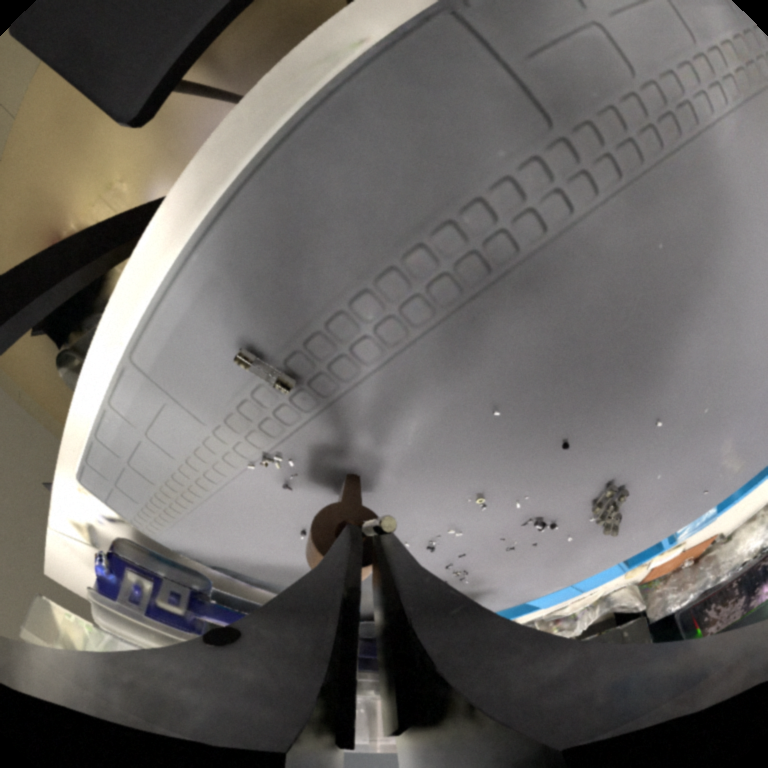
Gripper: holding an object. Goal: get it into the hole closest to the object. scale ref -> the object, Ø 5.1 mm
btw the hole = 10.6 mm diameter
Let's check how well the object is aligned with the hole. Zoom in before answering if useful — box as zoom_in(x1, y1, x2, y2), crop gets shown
zoom_in(290, 480, 430, 620)
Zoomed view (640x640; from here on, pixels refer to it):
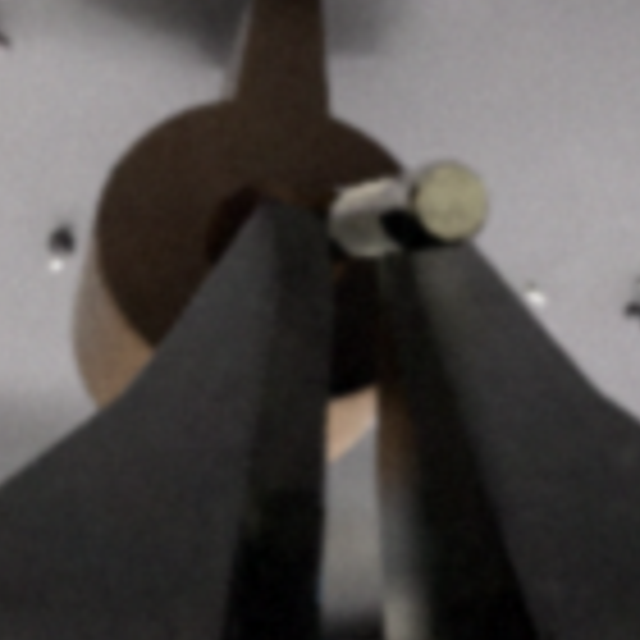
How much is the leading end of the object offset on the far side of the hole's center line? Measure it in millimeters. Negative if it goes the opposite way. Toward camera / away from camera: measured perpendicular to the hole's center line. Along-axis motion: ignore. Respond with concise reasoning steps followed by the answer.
Leading end at (337, 227), hole at (275, 244)
Gap along the axis ≈ 11.1 mm
Pushed straight in, it lands at (302, 295)
Its miss has a component of 34.2 px nearer to the camera
Scale that way ≈ 11.4 px/mm
Offset = 34.2 / 11.4 = 3.0 mm
Answer: -3.0
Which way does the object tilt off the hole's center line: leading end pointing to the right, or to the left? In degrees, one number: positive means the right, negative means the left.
-15
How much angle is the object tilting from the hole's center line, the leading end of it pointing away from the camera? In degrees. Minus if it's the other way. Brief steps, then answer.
Leading end at (337, 227)
10 mm back along its center line: (391, 215)
If it were straight, that would be at (374, 155)
The difference has a component of 40.9 px nearer to the camera
At about 12.91 px/mm, that's 40.9 / 12.91 = 3.2 mm
Its back end leans asin(3.2 / 10) = 19° that way, so its leading end points further from the camera
Answer: 19
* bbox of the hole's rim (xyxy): [205, 184, 343, 307]
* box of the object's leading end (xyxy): [302, 191, 372, 263]
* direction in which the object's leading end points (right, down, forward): [-0.39, 0.44, 0.81]
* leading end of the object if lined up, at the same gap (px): (307, 173)
